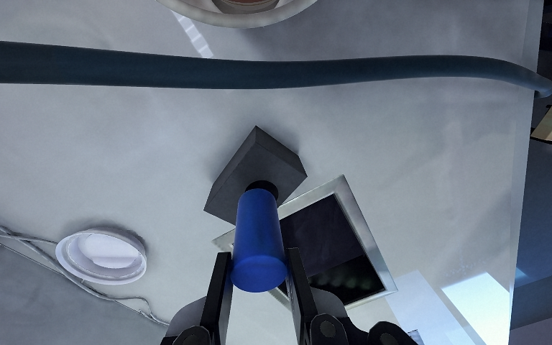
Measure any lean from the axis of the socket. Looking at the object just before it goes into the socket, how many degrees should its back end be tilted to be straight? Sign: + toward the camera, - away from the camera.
-2°

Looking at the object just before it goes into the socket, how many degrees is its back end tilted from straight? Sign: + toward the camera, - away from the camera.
+2°

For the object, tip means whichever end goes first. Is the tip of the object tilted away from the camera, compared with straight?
Yes

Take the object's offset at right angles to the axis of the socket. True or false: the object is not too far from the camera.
True

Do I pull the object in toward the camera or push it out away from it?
Push it out away from the camera, 5.6 mm.

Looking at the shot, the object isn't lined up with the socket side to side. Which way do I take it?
Right
